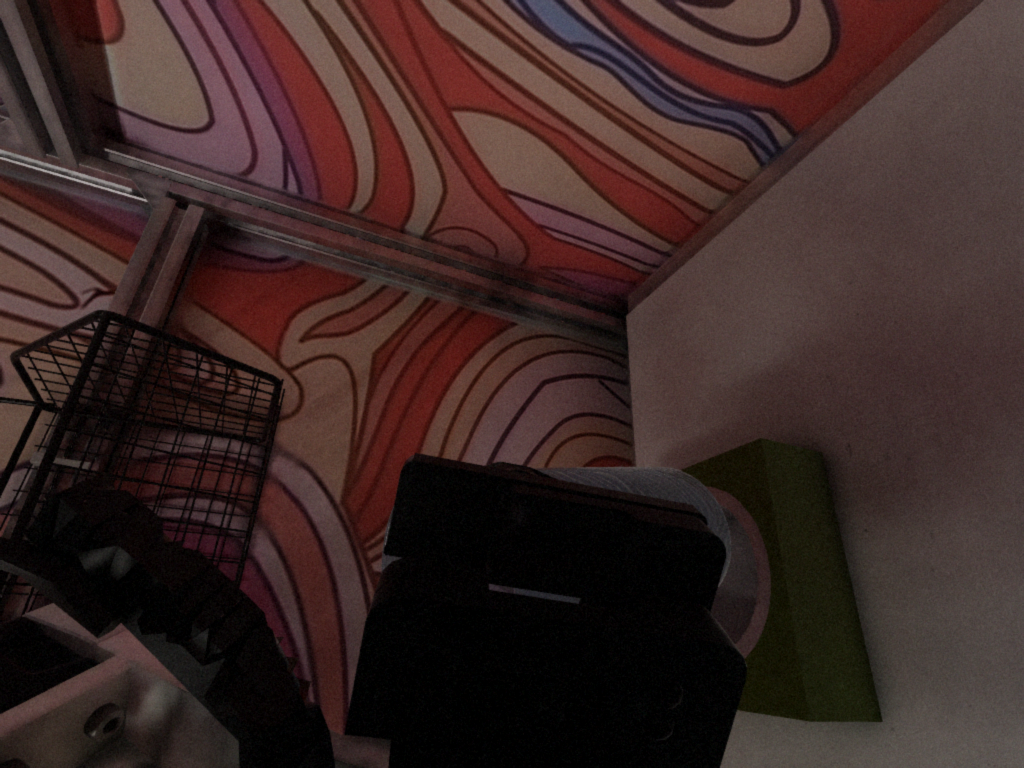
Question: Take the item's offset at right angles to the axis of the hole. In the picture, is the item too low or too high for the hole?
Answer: It's too high in the picture.
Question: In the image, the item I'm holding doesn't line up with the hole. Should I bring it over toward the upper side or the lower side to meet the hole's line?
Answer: lower
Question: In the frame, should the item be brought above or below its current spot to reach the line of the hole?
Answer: Below
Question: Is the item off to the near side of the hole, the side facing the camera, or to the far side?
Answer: far
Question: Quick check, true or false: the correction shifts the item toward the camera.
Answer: True
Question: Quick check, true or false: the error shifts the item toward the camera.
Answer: False
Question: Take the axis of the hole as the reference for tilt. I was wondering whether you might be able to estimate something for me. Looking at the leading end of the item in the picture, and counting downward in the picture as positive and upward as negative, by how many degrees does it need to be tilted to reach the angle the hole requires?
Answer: +13°
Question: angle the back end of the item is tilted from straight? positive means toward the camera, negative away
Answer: +20°
